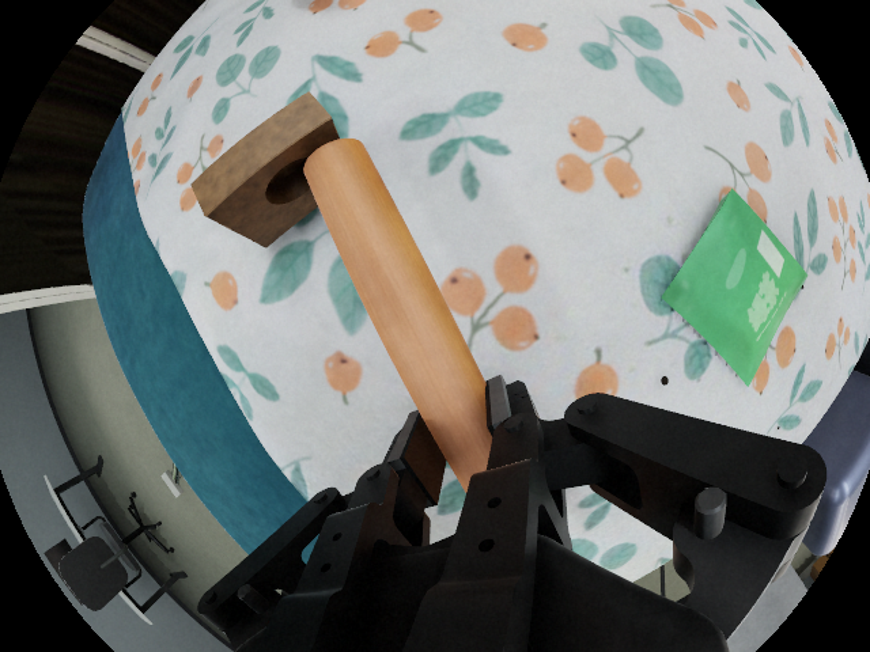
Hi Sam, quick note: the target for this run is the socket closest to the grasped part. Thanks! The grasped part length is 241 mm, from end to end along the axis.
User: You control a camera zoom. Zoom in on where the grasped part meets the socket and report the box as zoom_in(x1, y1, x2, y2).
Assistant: zoom_in(220, 20, 550, 350)
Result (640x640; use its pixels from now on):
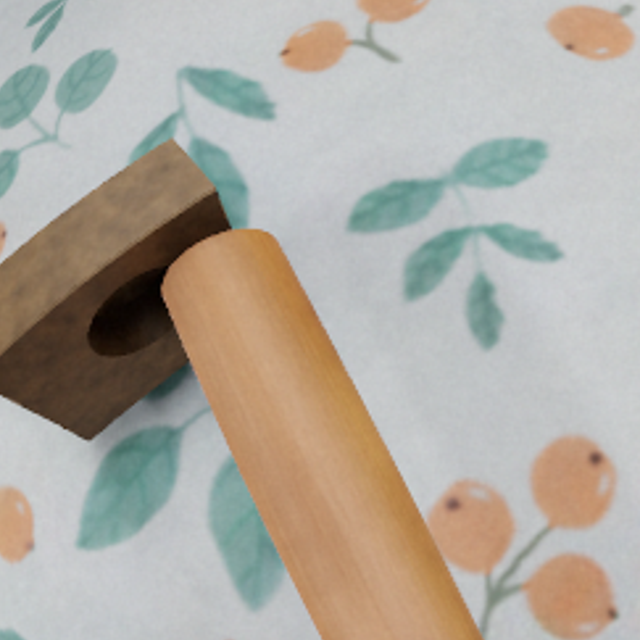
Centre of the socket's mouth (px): [143, 312]
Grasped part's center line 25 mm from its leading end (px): [264, 360]
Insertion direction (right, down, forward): [-0.59, -0.80, -0.03]
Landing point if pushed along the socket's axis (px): [208, 252]
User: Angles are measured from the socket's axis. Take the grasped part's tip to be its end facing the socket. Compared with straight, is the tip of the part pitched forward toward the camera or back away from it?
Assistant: The tip is pitched forward toward the camera.
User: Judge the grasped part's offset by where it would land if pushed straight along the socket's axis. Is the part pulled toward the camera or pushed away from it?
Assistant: pulled
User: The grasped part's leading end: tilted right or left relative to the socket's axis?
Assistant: Right
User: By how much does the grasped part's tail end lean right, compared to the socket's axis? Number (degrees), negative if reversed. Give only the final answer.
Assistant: -10
